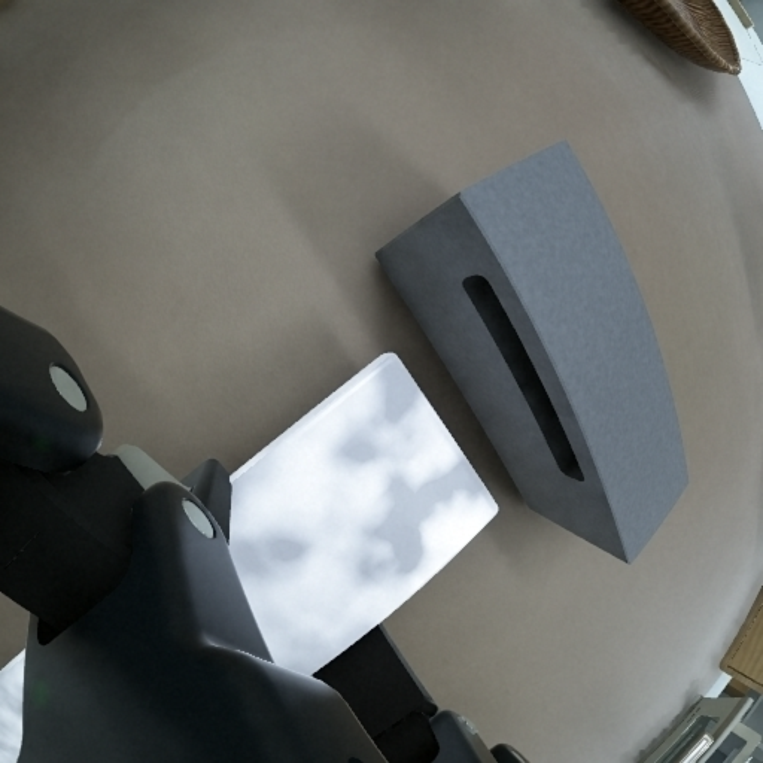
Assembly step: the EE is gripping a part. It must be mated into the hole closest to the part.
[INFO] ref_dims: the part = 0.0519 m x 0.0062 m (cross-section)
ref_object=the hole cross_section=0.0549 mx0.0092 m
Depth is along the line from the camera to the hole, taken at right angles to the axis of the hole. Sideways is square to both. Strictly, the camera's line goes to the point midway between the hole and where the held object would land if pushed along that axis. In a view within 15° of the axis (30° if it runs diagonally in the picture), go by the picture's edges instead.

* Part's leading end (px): x=449, y=437
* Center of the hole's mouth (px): x=532, y=390
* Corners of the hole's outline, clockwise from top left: x=458, y=279, x=483, y=272, x=586, y=484, x=561, y=473
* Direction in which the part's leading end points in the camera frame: [0.74, -0.61, 0.28]
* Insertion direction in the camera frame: [0.78, -0.60, 0.19]
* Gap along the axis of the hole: 16 mm
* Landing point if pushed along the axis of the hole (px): x=496, y=396
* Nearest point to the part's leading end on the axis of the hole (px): x=479, y=439
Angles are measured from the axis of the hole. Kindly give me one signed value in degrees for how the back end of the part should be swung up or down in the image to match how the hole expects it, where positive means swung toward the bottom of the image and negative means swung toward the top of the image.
-3°
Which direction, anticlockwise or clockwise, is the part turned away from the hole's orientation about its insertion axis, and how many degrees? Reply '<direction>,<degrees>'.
anticlockwise,2
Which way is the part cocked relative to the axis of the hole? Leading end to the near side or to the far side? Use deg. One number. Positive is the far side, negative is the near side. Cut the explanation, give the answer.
5
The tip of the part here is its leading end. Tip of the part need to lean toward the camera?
Yes
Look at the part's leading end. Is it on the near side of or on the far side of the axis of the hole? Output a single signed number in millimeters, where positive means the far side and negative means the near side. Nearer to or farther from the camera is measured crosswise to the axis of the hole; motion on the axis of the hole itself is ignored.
17
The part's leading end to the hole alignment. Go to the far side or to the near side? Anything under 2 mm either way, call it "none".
Near side
